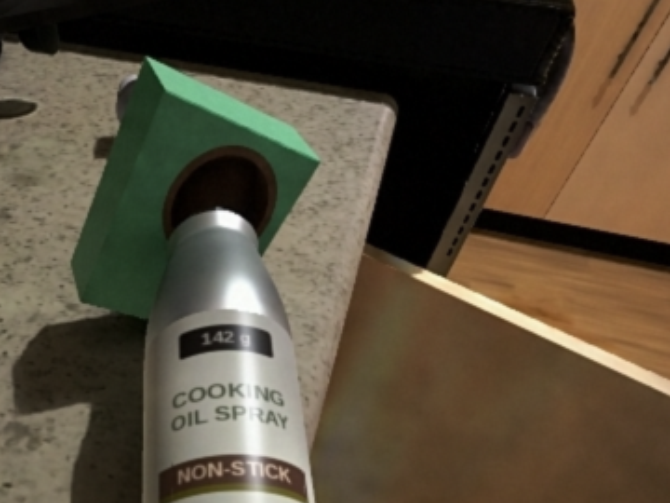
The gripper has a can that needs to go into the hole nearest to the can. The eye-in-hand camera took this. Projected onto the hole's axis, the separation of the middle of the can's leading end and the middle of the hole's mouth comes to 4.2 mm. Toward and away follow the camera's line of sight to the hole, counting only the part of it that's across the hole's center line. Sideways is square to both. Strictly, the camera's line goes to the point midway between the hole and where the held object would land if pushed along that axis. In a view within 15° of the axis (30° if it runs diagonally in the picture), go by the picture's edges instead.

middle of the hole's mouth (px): (219, 209)
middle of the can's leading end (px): (210, 233)
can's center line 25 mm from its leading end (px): (213, 278)
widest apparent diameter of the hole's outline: 111 px
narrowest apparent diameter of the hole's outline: 87 px
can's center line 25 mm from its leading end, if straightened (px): (228, 268)
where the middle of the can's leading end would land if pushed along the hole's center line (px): (207, 227)

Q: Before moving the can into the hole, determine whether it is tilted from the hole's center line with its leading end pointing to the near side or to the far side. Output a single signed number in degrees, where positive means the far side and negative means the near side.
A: -1

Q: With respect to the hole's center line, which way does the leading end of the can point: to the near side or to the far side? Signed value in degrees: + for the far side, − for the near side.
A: -1

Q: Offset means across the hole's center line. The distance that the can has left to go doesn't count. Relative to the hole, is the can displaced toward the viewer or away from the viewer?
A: Away from the viewer

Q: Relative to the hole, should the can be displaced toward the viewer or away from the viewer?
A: Toward the viewer

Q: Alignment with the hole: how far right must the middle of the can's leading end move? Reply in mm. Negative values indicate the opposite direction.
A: 7.4

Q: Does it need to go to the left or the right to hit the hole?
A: right
